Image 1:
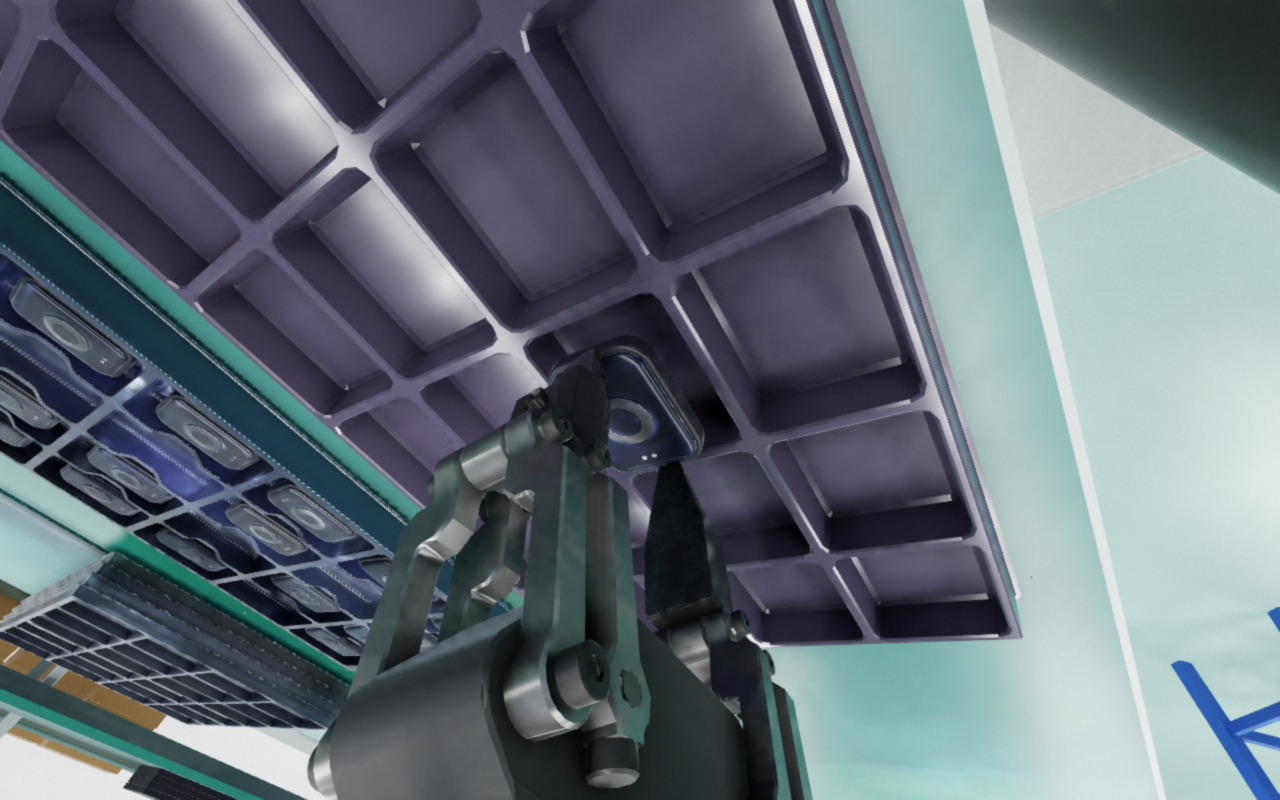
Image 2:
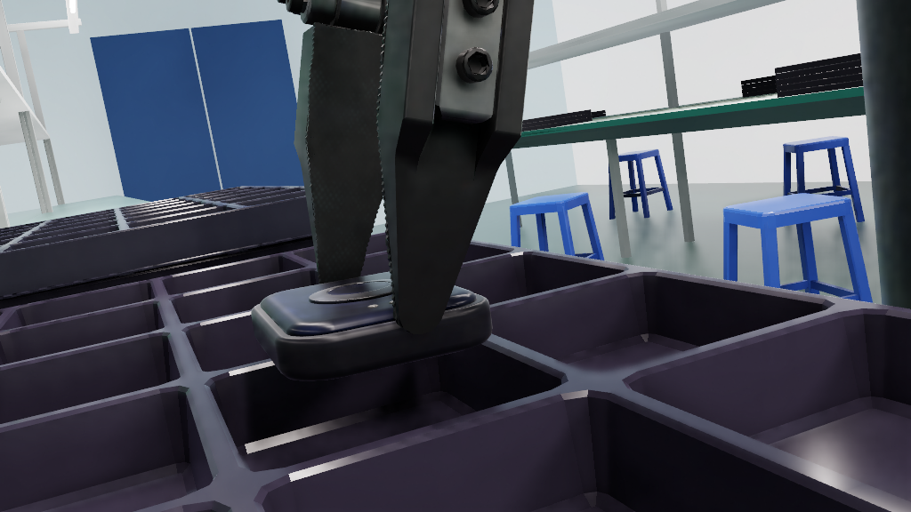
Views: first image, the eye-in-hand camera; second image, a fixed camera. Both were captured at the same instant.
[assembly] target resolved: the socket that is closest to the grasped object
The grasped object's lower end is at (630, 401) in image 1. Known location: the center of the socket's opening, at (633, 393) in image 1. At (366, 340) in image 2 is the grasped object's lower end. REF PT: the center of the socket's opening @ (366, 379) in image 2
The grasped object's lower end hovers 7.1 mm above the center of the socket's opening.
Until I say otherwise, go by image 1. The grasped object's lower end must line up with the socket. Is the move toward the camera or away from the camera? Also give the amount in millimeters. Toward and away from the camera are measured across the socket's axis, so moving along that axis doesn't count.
Away, 3 mm
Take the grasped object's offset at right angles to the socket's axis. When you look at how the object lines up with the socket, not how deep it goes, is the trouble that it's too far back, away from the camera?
No
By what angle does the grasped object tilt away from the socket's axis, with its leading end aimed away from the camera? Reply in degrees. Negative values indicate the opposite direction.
1
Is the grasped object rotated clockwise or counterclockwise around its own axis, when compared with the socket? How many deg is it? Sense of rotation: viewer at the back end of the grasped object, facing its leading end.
Clockwise, 1 degree
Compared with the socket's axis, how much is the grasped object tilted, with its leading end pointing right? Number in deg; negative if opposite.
-1
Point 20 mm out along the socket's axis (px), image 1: (619, 432)
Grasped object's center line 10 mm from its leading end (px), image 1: (623, 421)
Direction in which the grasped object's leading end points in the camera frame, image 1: [0.20, -0.64, 0.74]
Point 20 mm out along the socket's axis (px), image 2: (348, 280)
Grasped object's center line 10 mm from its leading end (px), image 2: (359, 291)
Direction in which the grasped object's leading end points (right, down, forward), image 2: [0.13, 0.98, 0.13]
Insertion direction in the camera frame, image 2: [0.16, 0.98, 0.15]
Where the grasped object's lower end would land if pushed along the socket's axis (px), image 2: (373, 375)
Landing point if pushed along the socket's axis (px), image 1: (635, 388)
